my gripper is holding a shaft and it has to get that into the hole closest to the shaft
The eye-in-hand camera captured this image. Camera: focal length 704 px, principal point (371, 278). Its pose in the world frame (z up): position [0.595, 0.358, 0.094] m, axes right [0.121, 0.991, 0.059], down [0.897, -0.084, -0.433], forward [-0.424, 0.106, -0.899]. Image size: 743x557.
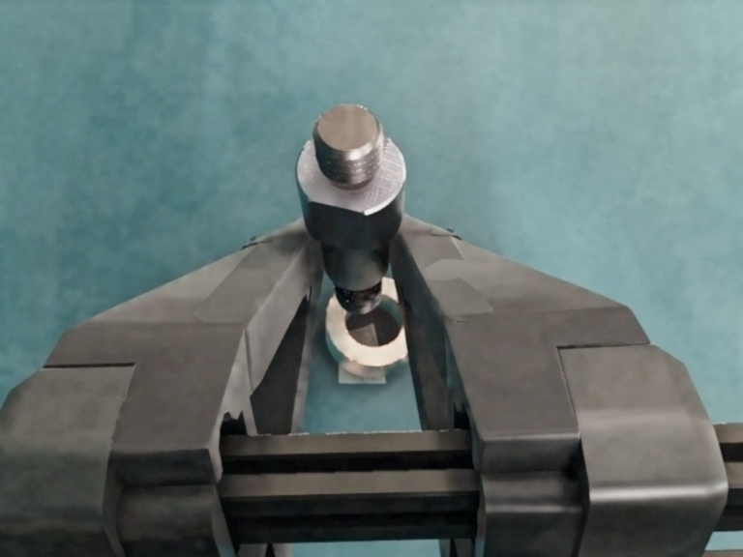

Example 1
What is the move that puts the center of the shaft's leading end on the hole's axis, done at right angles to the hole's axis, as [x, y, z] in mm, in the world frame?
[3.6, 3.8, 0.0]

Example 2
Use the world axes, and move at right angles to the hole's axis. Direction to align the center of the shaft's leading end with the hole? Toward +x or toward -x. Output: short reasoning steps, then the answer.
Move to the right ≈ 4.5 mm, along [0.24, 0.97, 0.00]
Move away from the viewer ≈ -2.6 mm, along [-0.97, 0.24, 0.00]
x: 4.5 × 0.24 + -2.6 × -0.97 = 3.6 mm
=> +x

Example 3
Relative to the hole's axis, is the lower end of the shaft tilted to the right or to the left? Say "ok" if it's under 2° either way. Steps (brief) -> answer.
Lower end at (359, 295)
50 mm back along its center line: (351, 184)
If it were straight, that would be at (371, 185)
The difference has a component of 19.2 px to the left
At about 5.36 px/mm, that's 19.2 / 5.36 = 3.6 mm
Its back end leans asin(3.6 / 50) = 4° that way, so its lower end points to the right
=> right

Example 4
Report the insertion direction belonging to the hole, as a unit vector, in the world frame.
[0.00, 0.00, -1.00]

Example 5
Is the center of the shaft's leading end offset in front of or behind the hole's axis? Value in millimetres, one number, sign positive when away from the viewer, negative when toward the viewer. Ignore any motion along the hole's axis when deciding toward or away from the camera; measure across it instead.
2.6

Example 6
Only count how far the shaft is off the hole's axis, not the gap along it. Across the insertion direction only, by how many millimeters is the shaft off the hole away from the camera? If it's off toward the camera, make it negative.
+2.6 mm

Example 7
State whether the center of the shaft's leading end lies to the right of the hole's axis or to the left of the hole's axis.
left

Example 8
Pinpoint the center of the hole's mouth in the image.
(374, 319)

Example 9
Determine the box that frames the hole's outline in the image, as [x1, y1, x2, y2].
[344, 292, 403, 347]

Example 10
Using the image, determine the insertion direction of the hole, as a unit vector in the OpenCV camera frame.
[-0.06, 0.43, 0.90]

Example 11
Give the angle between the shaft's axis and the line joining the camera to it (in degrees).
25°

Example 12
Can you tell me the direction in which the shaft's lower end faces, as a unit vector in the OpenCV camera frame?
[0.01, 0.44, 0.90]

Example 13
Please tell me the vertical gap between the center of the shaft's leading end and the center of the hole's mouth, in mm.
7.8 mm

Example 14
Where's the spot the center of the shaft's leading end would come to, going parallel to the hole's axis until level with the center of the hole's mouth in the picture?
(357, 307)
